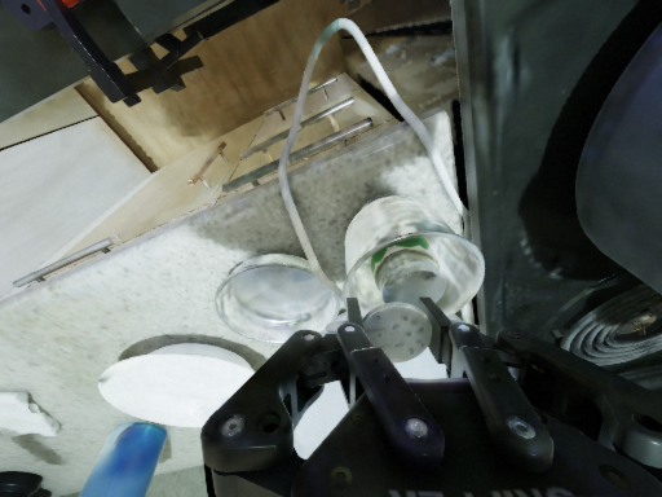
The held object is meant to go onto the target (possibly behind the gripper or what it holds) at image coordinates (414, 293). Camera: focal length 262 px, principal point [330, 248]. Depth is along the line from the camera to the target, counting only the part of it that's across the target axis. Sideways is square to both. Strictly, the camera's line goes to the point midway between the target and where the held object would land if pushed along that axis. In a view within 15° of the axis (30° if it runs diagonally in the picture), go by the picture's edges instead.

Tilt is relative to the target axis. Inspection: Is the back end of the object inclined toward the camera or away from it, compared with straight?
The back end is inclined 16° toward the camera.

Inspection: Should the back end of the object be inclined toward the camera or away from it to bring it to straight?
The back end should be inclined 16° away from the camera.

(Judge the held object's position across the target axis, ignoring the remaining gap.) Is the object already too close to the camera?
Yes

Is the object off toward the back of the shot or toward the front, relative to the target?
Toward the front

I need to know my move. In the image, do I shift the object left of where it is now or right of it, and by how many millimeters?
Right of it, 18.4 mm

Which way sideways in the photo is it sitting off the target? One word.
left

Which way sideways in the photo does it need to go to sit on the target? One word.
right
